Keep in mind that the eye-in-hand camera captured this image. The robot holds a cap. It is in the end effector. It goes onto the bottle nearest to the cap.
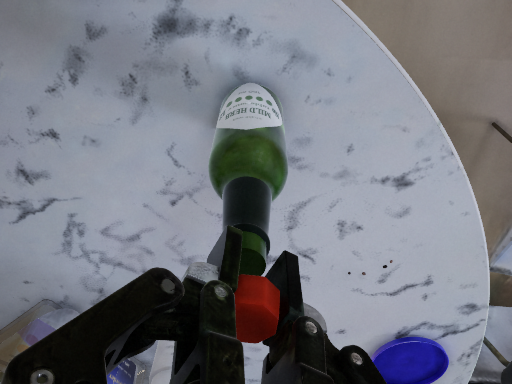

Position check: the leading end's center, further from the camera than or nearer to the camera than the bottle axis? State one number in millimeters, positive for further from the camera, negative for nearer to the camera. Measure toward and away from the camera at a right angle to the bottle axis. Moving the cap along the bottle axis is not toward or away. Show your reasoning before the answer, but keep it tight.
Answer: Leading end at x=249, y=296, bottle at x=243, y=265
Gap along the axis ≈ 20.0 mm
Pushed straight on, it lands at x=250, y=262
Its miss has a component of 3.1 px nearer to the camera
Scale that way ≈ 1.71 px/mm
Offset = 3.1 / 1.71 = 1.8 mm
Answer: -1.8

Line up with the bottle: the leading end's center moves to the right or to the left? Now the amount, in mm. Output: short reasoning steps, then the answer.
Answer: Leading end at x=249, y=296, bottle at x=243, y=265
Gap along the axis ≈ 20.0 mm
Pushed straight on, it lands at x=250, y=262
Its miss has a component of 7.3 px to the right
Scale that way ≈ 2.27 px/mm
Offset = 7.3 / 2.27 = 3.2 mm
Answer: 3.2 mm left

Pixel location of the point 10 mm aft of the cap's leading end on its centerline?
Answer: x=248, y=315

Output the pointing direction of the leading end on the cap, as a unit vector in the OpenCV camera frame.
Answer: [0.03, -0.53, 0.84]

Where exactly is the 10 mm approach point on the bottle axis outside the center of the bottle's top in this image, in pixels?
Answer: x=242, y=281

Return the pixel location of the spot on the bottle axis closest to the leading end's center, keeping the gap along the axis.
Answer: x=241, y=299

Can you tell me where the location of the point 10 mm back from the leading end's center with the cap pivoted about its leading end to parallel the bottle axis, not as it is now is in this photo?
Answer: x=249, y=315
